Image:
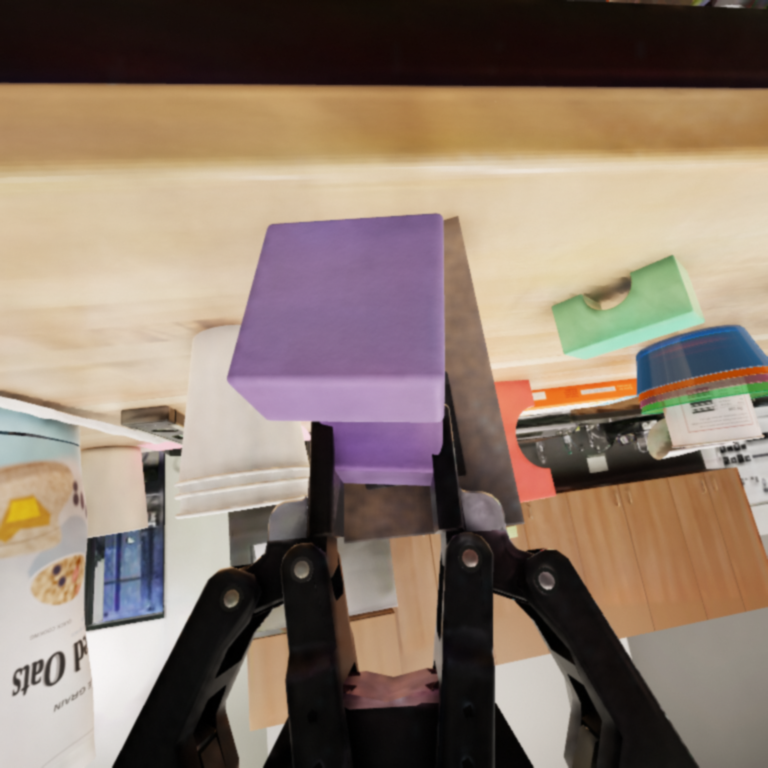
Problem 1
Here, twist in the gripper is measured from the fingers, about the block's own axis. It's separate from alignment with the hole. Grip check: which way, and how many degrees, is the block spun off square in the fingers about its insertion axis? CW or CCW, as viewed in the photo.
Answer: CW 5.9°
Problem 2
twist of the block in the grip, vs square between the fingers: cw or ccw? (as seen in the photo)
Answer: cw
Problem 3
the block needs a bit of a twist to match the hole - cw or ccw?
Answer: ccw
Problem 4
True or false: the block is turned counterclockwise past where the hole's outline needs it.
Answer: False
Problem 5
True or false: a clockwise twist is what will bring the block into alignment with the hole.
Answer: False
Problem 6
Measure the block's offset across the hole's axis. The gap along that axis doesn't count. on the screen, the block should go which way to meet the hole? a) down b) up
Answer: b
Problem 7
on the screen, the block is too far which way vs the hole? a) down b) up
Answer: a
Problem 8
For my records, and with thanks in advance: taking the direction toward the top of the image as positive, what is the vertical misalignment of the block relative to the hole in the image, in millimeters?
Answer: -1.1 mm
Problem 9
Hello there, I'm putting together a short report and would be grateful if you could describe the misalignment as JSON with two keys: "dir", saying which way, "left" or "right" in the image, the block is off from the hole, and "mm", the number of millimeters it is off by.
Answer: {"dir": "left", "mm": 2.8}
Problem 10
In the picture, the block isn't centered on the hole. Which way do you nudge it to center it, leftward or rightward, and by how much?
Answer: Rightward, 2.8 mm
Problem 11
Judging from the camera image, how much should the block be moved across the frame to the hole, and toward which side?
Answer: 2.8 mm toward the right
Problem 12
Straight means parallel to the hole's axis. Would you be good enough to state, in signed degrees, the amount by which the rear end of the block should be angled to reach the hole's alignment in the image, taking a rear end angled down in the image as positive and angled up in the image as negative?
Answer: +15.4°
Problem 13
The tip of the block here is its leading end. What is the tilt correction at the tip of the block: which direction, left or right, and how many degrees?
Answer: Right, 8.3°
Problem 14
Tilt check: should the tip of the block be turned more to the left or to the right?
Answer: right
